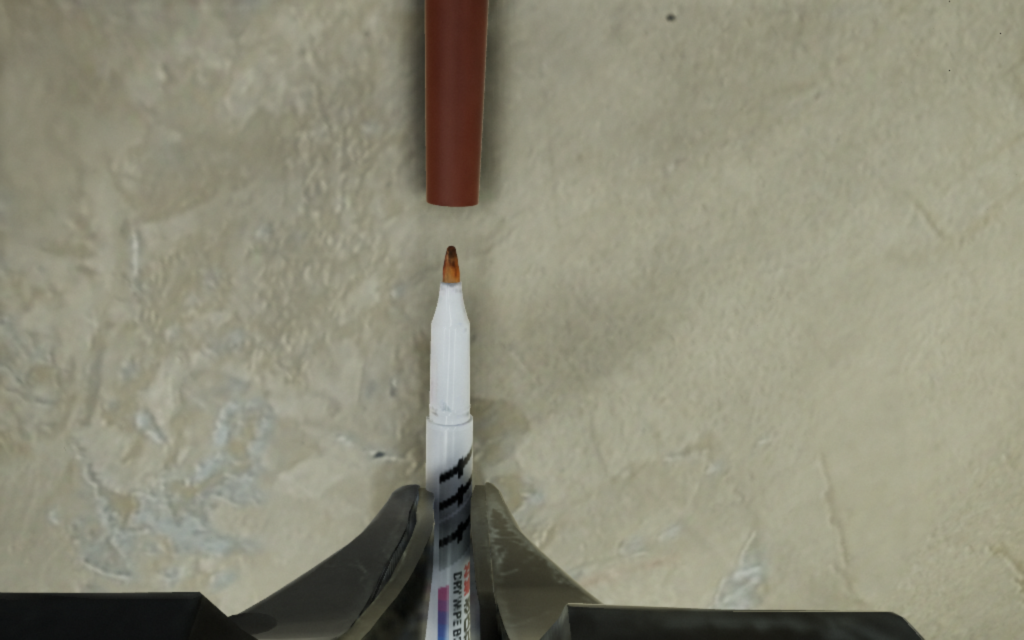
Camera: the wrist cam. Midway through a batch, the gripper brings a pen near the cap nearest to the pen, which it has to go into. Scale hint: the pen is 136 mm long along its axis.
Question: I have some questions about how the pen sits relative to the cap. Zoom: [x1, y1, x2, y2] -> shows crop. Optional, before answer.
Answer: [330, 140, 590, 400]
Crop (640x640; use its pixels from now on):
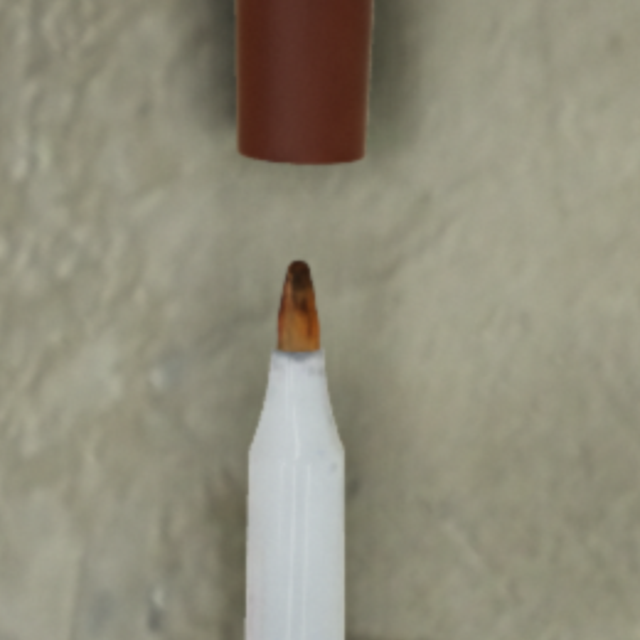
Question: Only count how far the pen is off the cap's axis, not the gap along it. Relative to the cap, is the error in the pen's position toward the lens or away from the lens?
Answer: Toward the lens
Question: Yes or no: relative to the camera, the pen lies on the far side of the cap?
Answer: No
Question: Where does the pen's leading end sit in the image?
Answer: (298,260)
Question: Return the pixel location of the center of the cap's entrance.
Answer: (301,154)
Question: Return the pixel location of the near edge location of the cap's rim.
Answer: (301,163)
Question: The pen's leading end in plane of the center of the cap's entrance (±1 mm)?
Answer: no
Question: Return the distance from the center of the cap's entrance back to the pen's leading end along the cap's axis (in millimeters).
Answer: 7
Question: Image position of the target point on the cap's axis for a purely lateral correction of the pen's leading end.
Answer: (299,241)
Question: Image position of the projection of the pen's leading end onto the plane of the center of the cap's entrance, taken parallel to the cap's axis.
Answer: (300,168)
